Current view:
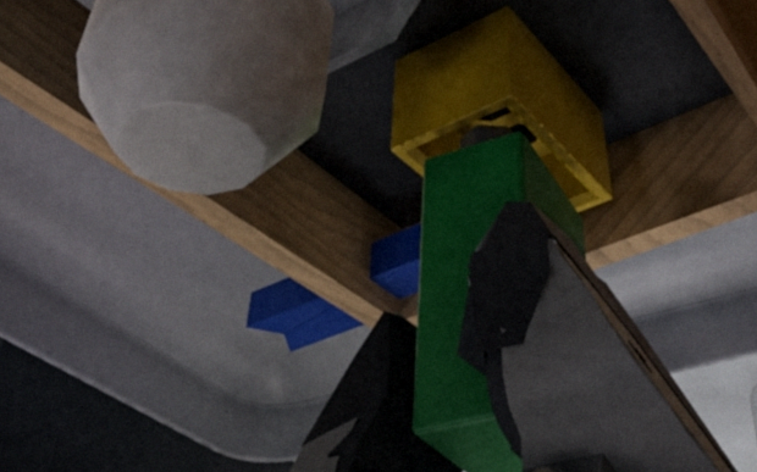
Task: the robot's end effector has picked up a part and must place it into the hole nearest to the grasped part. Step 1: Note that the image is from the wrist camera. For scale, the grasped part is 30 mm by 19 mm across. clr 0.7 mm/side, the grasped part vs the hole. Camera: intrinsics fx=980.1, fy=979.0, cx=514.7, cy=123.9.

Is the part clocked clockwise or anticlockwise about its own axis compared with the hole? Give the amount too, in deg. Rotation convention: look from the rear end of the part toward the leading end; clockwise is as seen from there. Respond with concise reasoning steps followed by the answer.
Across its leading end, its midline runs from (477, 164) to (527, 150)
Matched to the hole, that would run from (479, 166) to (525, 147)
So it's rolled about 8° clockwise
Answer: 8 degrees clockwise

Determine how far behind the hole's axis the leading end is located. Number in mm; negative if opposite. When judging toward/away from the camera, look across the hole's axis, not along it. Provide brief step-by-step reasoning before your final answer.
Leading end at (502, 157), hole at (505, 175)
Gap along the axis ≈ 3.1 mm
Pushed straight in, it lands at (501, 144)
Its miss has a component of 31.5 px toward the viewer
Scale that way ≈ 3.26 px/mm
Offset = 31.5 / 3.26 = 9.7 mm
Answer: -9.7

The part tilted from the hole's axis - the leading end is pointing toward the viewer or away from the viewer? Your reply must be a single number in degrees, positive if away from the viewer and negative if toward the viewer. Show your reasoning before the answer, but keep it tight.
If it were straight, the part would be seen about 52° from end-on
It's seen about 52° from end-on
Its rear end leans 52 - 52 = 0°
Answer: 0

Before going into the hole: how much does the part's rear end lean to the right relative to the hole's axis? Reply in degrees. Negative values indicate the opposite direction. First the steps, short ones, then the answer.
Leading end at (502, 157)
50 mm back along its center line: (508, 417)
If it were straight, that would be at (512, 416)
The difference has a component of 4.6 px to the left
At about 6.62 px/mm, that's 4.6 / 6.62 = 0.7 mm
Its rear end leans asin(0.7 / 50) = 1° that way, so its leading end points to the right
Answer: -1
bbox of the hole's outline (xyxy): [407, 107, 597, 234]
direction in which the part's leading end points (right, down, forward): [-0.03, -0.77, 0.64]
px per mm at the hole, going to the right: 5.2
